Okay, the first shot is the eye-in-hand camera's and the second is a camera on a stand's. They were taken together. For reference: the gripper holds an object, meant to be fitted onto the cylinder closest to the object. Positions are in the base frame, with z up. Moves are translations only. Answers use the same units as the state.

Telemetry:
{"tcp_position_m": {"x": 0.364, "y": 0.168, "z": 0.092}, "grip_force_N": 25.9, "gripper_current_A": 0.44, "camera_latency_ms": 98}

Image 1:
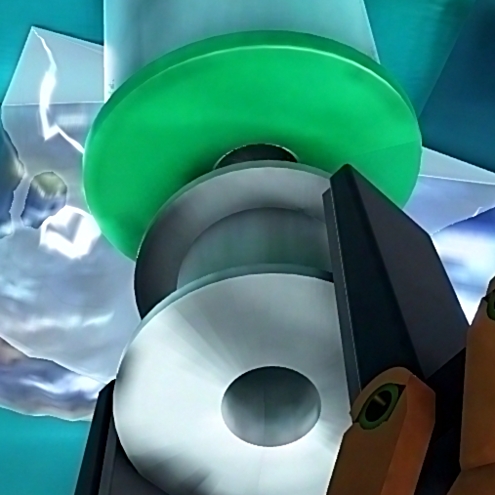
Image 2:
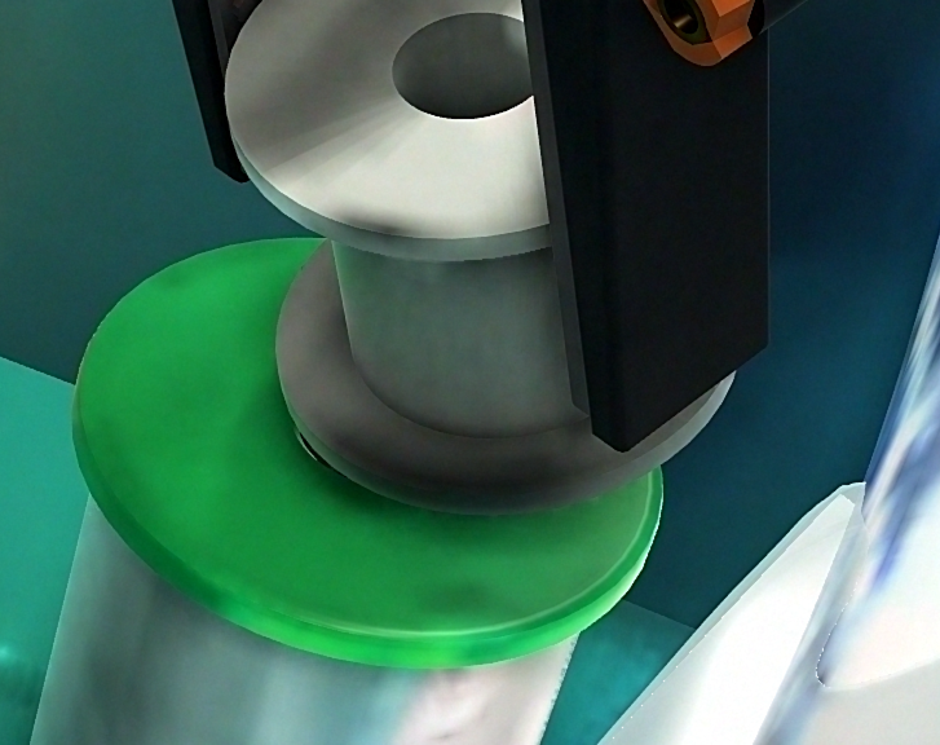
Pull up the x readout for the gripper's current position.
0.364 m
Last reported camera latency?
98 ms
